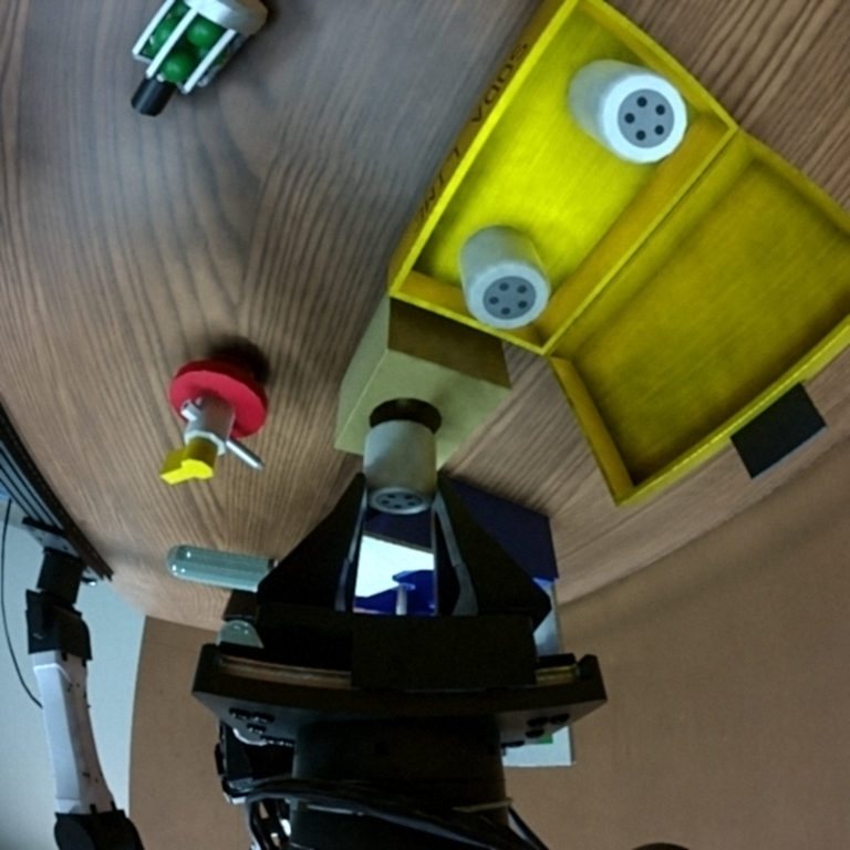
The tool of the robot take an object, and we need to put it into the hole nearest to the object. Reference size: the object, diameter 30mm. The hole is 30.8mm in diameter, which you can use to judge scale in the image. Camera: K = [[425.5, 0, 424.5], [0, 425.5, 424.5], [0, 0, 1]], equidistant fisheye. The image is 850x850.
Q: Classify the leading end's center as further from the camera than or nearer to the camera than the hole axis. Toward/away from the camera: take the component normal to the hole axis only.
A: further
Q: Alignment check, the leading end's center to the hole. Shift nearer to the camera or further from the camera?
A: nearer
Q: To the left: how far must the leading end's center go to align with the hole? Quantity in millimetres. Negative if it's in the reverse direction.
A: -1.7
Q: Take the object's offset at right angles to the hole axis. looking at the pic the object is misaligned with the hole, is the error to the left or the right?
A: to the left
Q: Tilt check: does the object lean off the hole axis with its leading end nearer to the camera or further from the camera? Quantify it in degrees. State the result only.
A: nearer, 4.6 degrees
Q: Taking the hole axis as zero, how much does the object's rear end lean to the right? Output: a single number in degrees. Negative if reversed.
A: -2.1
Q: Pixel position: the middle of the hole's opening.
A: (405, 421)
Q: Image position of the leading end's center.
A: (401, 437)
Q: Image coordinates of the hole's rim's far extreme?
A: (405, 443)
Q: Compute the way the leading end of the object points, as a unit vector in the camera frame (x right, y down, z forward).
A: [0.01, -0.84, 0.55]
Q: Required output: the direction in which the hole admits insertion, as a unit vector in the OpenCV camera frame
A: [-0.03, -0.79, 0.61]
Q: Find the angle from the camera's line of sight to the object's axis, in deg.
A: 58.6 degrees
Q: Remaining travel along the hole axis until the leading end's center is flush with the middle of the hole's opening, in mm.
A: 3.1 mm
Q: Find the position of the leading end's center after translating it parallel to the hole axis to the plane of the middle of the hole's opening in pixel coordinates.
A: (401, 431)
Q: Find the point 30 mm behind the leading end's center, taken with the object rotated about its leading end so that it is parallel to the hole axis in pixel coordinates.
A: (401, 498)
